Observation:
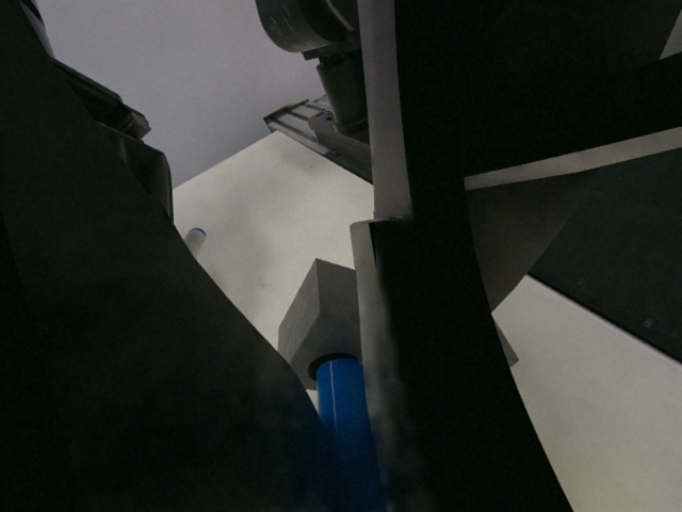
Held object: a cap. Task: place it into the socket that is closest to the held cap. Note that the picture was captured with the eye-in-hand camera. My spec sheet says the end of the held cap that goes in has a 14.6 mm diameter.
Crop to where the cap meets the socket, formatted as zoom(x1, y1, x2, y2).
zoom(160, 222, 450, 512)
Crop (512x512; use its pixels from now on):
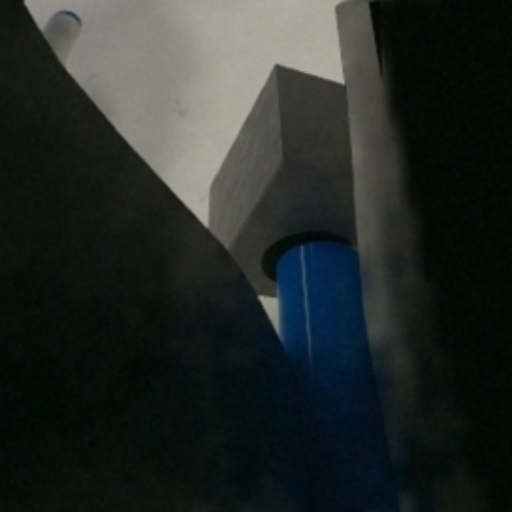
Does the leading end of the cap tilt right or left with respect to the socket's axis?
Right
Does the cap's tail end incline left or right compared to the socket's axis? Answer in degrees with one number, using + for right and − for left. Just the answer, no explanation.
-2
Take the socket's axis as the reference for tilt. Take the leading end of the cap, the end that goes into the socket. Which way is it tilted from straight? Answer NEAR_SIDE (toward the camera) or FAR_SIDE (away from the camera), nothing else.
NEAR_SIDE
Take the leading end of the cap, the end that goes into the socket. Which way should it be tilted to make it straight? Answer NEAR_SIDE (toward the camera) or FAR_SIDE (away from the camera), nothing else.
FAR_SIDE
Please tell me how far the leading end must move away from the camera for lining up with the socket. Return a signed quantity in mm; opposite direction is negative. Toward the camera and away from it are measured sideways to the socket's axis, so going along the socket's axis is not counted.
2.8
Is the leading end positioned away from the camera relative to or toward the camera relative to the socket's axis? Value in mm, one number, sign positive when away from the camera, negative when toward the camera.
-2.8
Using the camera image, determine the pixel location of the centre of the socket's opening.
(309, 260)
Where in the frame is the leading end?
(318, 262)
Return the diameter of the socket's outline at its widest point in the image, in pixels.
97 px
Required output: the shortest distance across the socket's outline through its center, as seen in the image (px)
55 px
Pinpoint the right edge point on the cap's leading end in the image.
(360, 258)
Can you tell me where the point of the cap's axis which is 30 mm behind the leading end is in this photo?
(336, 476)
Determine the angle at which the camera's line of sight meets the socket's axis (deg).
57 deg
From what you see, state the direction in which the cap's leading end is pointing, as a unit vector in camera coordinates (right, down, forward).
[-0.08, -0.66, 0.74]
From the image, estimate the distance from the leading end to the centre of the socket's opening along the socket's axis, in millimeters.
2.4 mm
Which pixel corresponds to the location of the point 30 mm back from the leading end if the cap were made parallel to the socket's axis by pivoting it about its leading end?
(344, 471)
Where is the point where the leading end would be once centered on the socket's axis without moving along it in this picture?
(310, 273)
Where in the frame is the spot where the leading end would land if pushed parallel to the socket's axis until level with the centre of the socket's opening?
(317, 250)
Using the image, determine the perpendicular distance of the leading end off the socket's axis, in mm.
3.2 mm
